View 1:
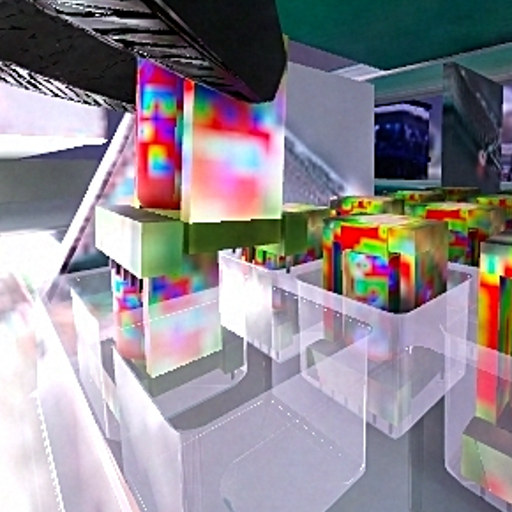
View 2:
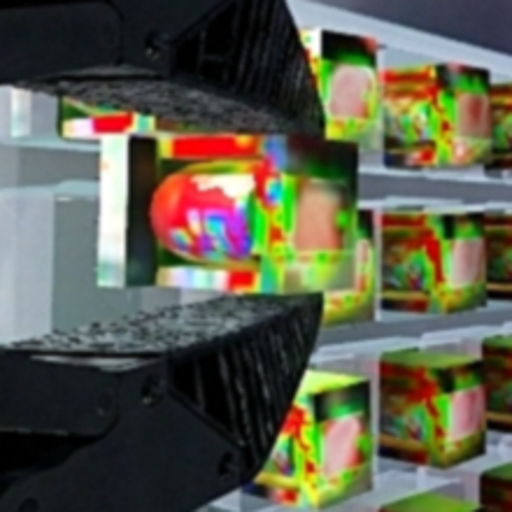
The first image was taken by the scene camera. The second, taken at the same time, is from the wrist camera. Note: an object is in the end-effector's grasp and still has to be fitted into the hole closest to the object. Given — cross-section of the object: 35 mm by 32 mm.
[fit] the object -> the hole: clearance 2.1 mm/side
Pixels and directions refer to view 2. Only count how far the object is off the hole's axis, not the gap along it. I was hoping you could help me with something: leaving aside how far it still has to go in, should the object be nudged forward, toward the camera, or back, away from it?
back

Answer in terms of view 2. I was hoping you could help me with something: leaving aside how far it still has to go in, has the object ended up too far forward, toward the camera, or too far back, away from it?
forward

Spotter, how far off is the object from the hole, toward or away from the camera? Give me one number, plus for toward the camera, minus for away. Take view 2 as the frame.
+2.3 mm

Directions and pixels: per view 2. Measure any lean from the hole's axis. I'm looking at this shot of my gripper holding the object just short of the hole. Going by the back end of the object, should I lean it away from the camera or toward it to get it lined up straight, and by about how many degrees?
Toward the camera, 4°

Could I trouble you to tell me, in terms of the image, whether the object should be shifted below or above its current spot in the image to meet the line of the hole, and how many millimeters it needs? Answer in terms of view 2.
Below, 13.4 mm
